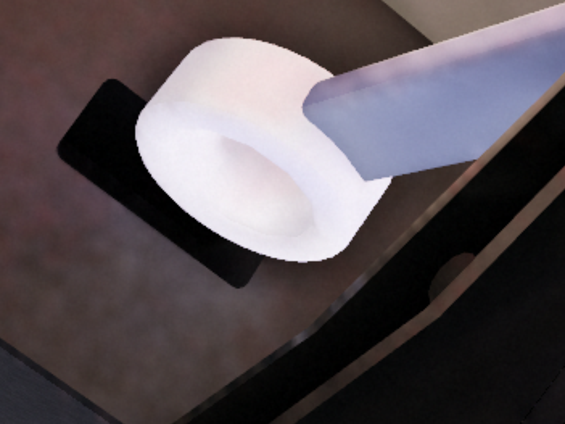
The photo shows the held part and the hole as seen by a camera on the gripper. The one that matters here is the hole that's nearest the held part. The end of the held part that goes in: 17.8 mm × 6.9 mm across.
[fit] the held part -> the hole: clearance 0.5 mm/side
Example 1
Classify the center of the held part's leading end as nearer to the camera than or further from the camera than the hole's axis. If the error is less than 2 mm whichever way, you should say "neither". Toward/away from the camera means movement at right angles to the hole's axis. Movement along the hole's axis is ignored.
neither

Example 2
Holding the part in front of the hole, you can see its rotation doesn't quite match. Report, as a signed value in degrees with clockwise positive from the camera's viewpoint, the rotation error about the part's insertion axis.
+2 degrees

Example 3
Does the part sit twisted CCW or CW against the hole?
It sits twisted 2° CW.

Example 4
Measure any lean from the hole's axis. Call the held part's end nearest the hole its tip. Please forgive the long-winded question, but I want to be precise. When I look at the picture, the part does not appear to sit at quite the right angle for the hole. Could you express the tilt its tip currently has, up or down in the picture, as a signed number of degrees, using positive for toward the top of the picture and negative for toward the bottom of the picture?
+4°

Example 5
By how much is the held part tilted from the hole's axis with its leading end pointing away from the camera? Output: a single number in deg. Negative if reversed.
-4

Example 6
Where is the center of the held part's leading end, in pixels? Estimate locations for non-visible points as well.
(198, 171)

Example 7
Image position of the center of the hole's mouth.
(175, 183)

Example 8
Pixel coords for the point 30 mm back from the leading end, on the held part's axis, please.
(457, 103)

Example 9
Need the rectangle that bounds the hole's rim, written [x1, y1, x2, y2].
[53, 71, 290, 295]

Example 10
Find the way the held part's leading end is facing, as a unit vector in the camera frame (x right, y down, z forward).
[-0.62, 0.23, 0.75]

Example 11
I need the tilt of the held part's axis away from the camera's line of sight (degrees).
33°

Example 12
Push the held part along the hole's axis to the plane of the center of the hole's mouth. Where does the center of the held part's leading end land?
(176, 180)

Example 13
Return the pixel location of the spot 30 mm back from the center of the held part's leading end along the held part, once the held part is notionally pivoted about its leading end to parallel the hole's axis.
(418, 83)

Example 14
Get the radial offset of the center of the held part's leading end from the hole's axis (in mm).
0.3 mm
